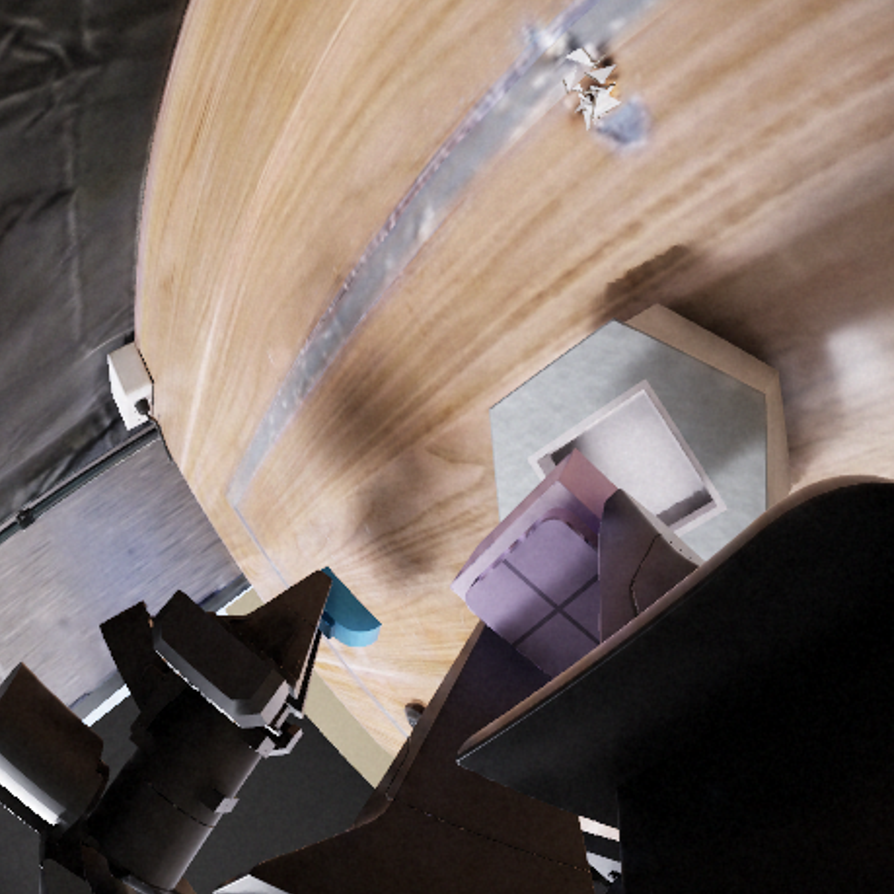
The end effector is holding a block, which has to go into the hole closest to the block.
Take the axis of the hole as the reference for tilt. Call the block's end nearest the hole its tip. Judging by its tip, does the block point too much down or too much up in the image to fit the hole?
up

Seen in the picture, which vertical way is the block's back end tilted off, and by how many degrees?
Down, 8°

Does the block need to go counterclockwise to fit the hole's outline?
No

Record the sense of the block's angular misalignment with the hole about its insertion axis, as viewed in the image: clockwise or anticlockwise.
anticlockwise

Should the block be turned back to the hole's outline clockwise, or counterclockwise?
clockwise

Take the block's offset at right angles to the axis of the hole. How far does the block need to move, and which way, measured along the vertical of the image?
9.0 mm toward the top

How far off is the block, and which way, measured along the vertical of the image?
9.0 mm toward the bottom

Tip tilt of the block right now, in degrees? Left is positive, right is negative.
+8°

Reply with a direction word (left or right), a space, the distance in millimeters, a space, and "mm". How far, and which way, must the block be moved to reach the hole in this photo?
right 3.8 mm

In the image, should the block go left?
No

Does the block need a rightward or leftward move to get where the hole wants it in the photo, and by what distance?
Rightward, 3.8 mm
